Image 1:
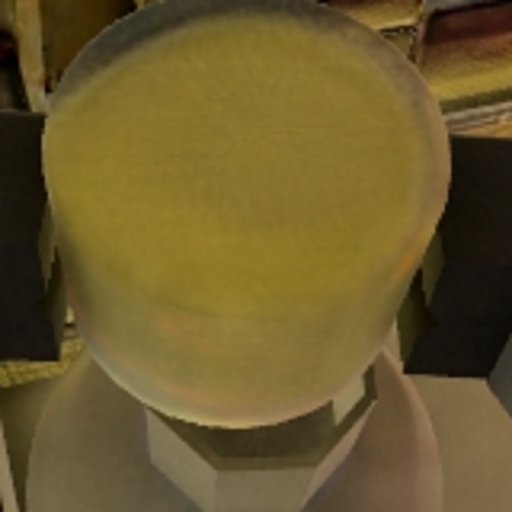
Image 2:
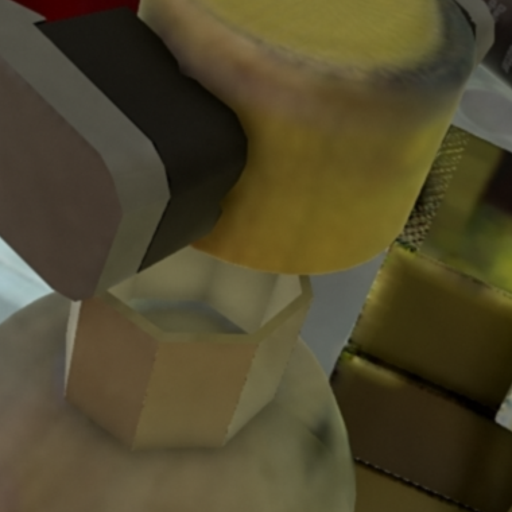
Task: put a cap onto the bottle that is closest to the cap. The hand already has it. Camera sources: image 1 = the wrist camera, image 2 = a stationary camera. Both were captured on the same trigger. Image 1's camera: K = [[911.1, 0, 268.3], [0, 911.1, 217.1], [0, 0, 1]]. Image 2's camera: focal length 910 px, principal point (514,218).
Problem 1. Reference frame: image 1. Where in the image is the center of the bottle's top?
(259,357)
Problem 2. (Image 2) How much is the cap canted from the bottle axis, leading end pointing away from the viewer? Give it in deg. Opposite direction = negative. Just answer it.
+0.4
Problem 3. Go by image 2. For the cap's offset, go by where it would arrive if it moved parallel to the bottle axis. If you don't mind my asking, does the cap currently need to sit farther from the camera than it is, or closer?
closer
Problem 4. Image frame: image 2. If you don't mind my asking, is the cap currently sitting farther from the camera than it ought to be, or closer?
farther
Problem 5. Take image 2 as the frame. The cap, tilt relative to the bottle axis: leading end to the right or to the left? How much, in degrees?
0.4 degrees left
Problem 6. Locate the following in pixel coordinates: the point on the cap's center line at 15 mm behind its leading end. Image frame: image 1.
(242,195)
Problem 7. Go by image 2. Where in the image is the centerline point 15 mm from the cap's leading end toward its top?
(302,70)
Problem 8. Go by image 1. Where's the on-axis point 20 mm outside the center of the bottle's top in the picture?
(274,277)
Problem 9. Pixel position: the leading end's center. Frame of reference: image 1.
(234,274)
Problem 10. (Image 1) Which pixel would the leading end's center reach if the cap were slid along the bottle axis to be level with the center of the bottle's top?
(227,332)
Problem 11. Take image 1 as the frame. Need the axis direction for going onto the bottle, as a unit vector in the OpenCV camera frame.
[-0.08, 0.52, 0.85]
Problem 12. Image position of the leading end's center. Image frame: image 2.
(268,173)
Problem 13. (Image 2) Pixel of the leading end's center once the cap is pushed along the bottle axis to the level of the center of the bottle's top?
(241,260)
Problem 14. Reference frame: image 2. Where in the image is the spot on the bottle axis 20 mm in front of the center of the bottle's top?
(236,133)
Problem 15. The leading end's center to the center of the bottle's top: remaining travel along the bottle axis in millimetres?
14.6 mm
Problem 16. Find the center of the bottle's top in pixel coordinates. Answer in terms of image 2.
(201,258)
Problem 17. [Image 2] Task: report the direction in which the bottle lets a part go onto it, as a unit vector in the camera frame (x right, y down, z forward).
[-0.39, 0.72, 0.58]
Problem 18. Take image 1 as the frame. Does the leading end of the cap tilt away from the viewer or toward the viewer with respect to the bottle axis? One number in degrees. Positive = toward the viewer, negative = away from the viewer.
+0.6
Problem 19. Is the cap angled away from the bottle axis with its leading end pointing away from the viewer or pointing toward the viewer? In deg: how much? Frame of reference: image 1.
0.6 degrees toward
